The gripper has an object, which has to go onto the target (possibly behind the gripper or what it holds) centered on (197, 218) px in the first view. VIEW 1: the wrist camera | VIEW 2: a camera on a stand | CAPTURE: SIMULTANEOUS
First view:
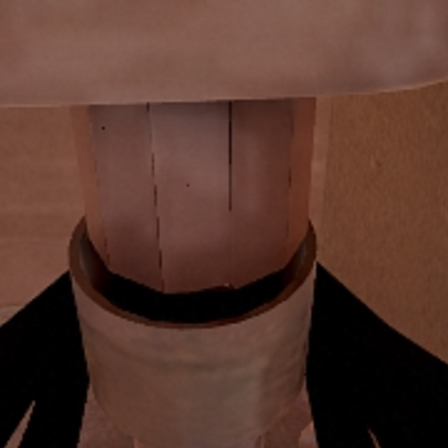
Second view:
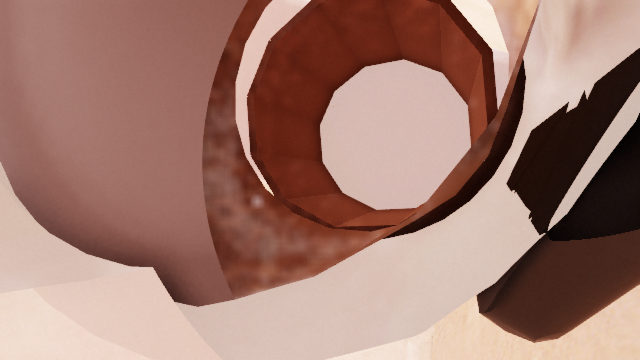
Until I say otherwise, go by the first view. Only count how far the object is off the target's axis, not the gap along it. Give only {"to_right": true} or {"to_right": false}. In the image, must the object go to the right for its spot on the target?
{"to_right": true}
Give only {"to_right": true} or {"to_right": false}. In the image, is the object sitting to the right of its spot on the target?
{"to_right": false}
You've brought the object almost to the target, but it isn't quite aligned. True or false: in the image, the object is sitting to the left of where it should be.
True
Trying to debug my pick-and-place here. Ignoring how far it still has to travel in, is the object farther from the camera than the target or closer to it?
Closer
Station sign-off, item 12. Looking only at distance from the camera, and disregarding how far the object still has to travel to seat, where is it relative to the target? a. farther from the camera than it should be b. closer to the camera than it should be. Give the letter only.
b
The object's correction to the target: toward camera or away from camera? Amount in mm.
Away from camera, 1.8 mm.
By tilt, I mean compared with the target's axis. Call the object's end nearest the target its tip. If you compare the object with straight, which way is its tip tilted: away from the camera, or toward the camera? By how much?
Toward the camera, 2.4 degrees
